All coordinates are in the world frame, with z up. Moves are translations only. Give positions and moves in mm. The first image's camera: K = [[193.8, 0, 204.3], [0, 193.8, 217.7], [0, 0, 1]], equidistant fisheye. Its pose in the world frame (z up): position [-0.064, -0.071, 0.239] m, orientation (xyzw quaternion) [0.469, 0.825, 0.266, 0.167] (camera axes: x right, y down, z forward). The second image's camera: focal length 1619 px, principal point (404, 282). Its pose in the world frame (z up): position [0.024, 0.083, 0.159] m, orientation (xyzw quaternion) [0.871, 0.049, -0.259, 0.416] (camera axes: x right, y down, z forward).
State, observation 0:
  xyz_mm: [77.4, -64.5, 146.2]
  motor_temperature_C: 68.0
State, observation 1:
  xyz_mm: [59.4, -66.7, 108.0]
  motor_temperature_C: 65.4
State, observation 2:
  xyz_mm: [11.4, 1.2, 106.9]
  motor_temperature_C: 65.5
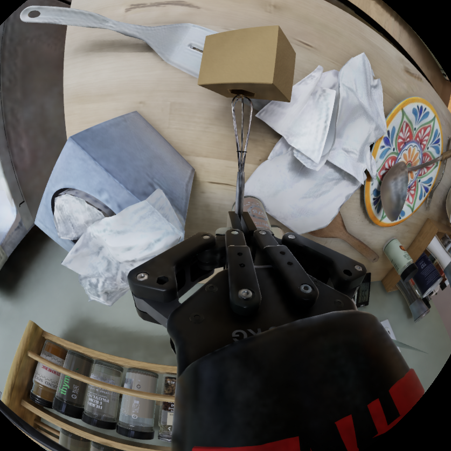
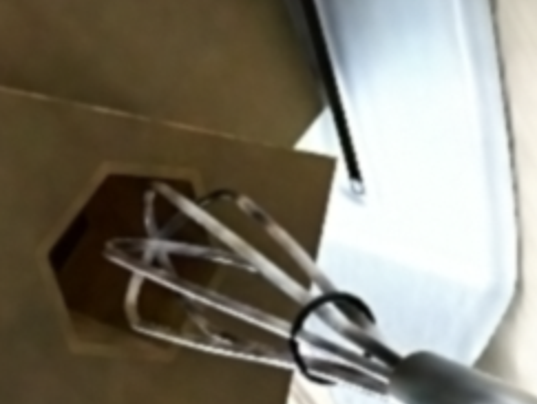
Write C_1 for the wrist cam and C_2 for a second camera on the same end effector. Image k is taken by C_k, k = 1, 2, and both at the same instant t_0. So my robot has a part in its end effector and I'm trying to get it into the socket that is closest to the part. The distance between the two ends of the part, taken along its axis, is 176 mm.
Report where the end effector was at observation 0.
[77.4, -64.5, 146.2]
